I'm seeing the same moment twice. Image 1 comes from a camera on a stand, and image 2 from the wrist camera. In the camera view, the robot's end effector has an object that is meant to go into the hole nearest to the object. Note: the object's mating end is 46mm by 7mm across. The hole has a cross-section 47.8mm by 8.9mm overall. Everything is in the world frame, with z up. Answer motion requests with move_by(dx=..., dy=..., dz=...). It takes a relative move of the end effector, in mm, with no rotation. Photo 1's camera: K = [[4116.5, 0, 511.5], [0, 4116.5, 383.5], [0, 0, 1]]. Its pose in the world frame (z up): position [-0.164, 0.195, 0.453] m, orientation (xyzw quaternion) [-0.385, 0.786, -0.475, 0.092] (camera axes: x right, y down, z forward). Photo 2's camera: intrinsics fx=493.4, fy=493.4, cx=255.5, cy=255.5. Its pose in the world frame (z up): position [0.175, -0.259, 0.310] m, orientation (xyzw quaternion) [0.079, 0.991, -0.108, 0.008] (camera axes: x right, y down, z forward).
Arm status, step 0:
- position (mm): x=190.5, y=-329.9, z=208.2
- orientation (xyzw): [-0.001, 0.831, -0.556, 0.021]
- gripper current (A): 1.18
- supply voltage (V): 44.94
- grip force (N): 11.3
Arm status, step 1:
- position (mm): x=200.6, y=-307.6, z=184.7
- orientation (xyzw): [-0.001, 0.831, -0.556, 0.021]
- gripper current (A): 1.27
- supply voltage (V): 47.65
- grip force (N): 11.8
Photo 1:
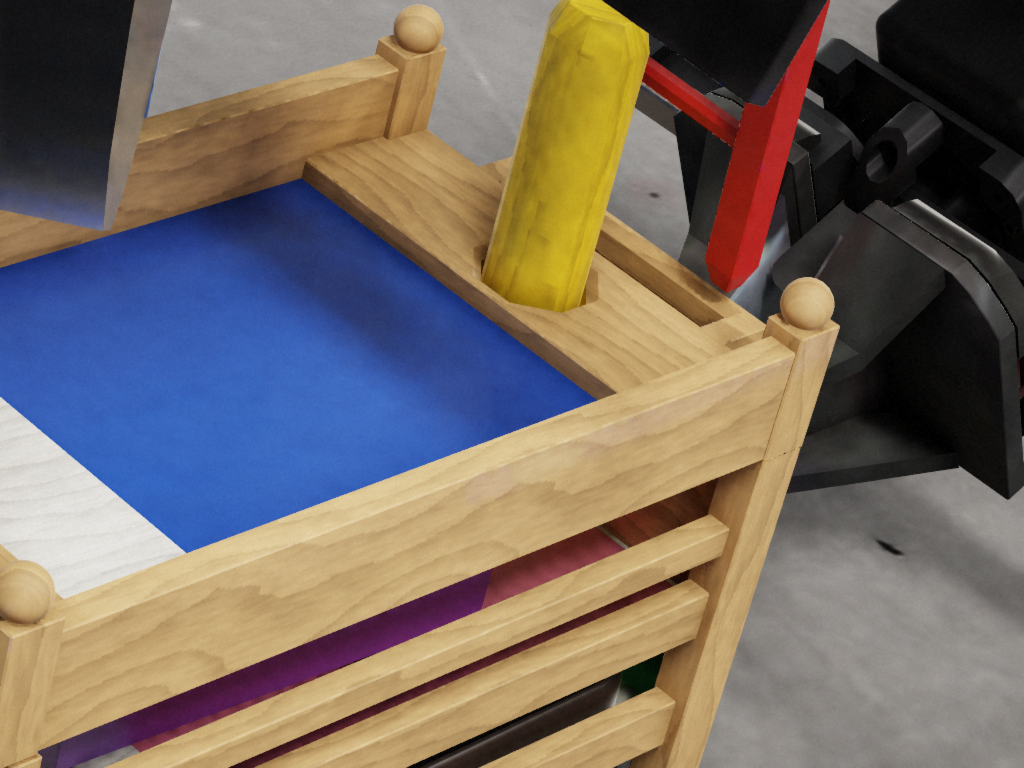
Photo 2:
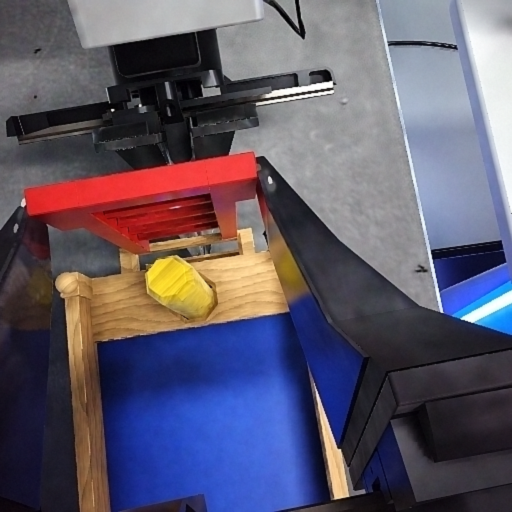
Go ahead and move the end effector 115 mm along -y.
move_by(dx=0.0, dy=-115.0, dz=0.0)
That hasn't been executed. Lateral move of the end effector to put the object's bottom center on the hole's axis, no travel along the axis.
move_by(dx=1.1, dy=5.0, dz=0.0)
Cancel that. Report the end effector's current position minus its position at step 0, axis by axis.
x=10.1, y=22.3, z=-23.5
